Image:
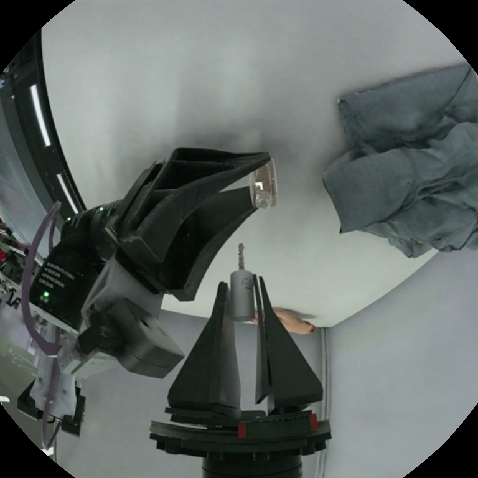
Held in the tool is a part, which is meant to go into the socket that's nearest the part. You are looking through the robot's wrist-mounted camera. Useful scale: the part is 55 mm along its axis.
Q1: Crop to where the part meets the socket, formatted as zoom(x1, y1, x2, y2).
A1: zoom(190, 190, 300, 300)
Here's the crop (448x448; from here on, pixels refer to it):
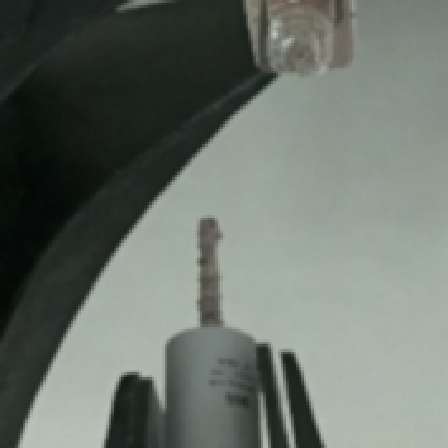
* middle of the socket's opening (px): (299, 59)
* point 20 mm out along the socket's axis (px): (300, 142)

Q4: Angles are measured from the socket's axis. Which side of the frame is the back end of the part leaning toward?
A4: Right
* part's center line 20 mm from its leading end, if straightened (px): (199, 317)
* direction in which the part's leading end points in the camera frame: [-0.01, -0.79, 0.62]

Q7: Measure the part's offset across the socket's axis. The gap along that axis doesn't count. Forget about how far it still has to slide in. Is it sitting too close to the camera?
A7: No

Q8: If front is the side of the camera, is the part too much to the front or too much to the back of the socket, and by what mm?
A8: Too much to the back, 19.6 mm.

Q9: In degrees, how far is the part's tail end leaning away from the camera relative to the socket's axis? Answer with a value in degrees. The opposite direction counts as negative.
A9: 1

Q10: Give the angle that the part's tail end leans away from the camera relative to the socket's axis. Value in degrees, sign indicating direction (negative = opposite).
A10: 1
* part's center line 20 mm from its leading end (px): (210, 318)
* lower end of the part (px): (208, 219)
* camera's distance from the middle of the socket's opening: 14.2 cm
